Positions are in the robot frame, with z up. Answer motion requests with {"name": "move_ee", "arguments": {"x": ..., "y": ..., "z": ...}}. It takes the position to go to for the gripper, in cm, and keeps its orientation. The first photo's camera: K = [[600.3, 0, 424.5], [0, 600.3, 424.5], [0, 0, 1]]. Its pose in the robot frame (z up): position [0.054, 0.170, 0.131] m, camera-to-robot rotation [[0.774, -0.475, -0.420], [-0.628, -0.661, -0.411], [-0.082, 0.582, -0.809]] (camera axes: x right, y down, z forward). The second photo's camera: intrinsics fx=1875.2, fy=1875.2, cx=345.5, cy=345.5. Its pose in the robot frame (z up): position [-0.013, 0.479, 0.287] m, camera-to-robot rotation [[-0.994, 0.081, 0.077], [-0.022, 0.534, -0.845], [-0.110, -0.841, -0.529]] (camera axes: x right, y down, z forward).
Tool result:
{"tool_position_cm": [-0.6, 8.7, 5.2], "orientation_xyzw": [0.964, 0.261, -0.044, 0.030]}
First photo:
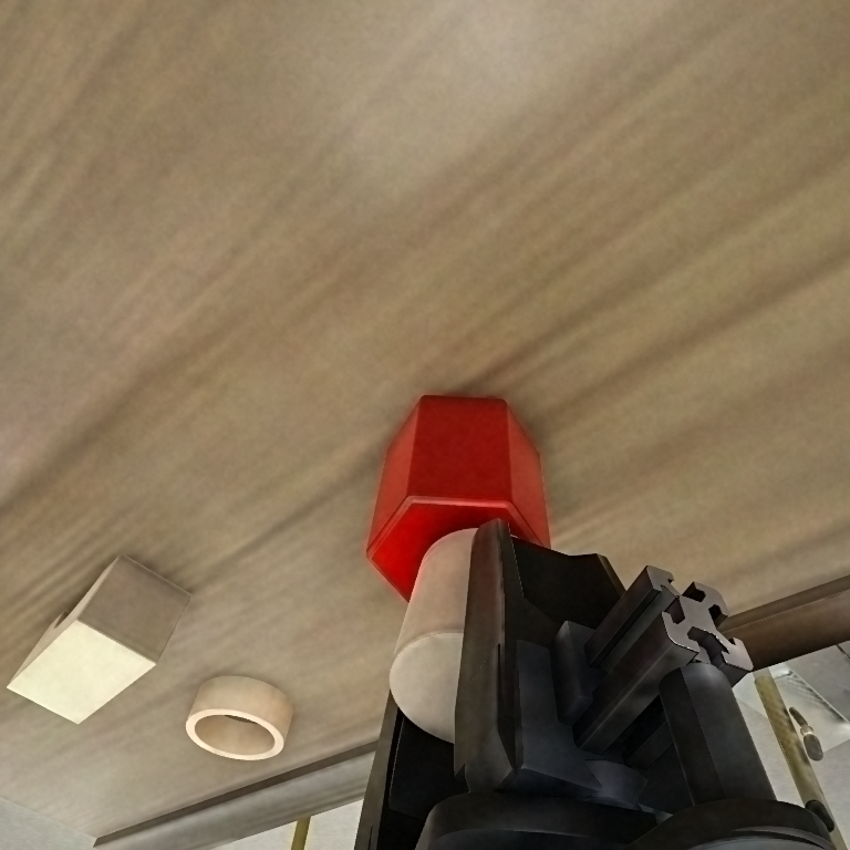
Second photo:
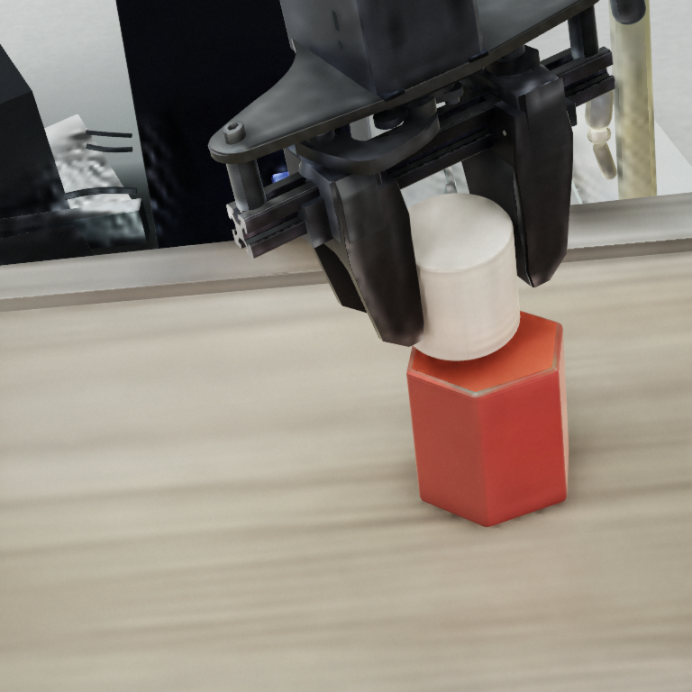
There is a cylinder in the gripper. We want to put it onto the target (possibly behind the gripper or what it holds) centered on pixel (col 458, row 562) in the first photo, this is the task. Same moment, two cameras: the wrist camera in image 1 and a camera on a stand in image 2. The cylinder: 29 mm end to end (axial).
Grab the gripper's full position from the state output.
[-0.6, 8.7, 5.2]

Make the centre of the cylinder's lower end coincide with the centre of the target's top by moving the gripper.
{"name": "move_ee", "arguments": {"x": -1.1, "y": 9.0, "z": 4.7}}
